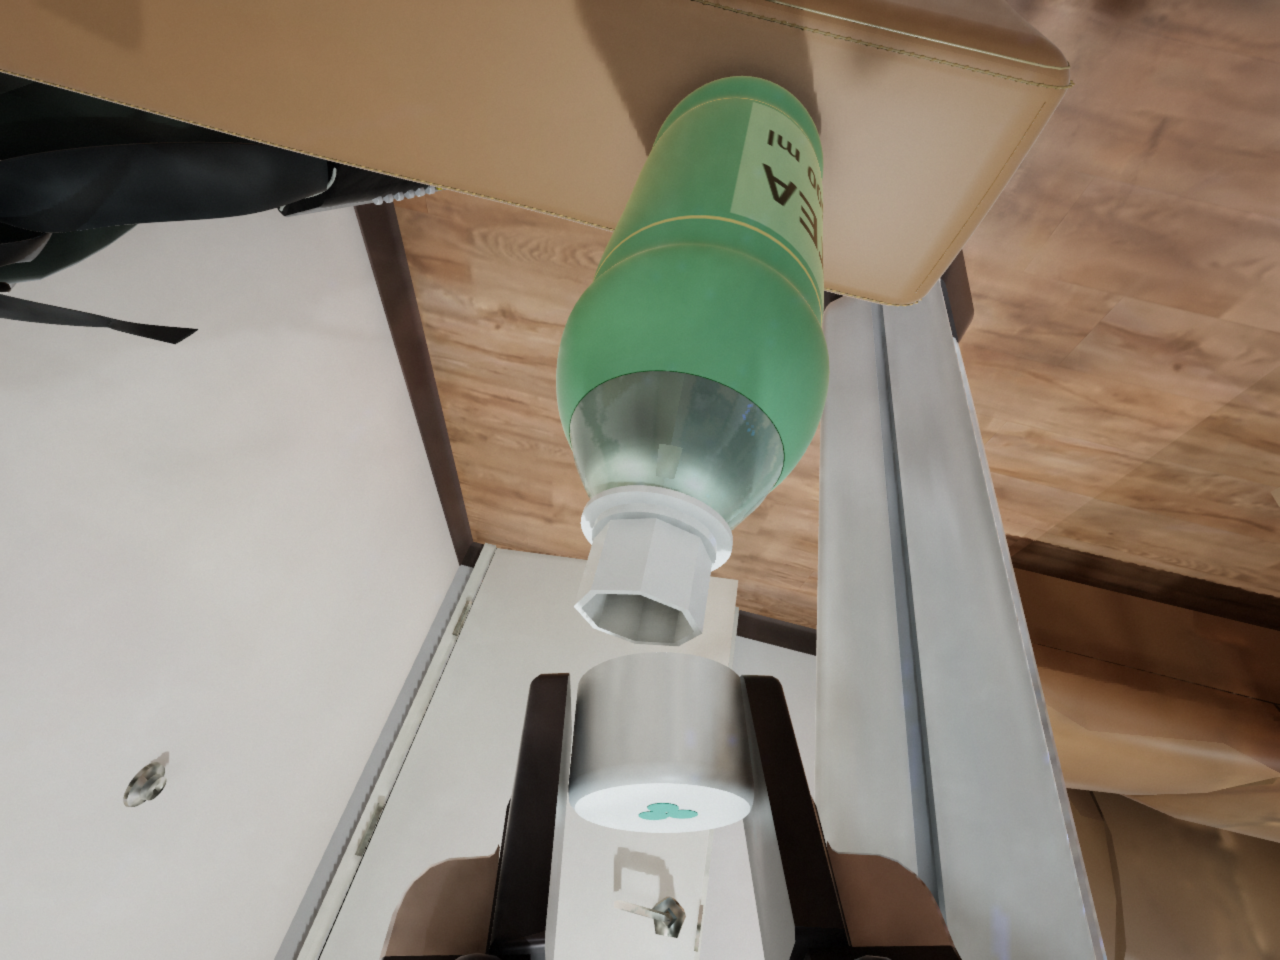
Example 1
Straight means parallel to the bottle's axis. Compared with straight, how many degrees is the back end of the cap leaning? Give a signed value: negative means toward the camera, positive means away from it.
-8°

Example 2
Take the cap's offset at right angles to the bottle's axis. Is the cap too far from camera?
Yes

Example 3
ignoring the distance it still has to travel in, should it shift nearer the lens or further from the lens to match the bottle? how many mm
nearer the lens, 3.7 mm

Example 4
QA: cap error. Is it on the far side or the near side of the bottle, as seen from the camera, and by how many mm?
Far side, 3.7 mm

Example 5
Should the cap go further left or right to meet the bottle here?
left

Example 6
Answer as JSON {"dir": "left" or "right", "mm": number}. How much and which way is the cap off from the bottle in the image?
{"dir": "right", "mm": 6.8}

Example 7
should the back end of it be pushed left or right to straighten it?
left

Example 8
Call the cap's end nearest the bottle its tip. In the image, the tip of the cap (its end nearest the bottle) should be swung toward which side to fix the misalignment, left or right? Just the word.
right

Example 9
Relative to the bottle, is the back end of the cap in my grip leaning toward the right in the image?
Yes
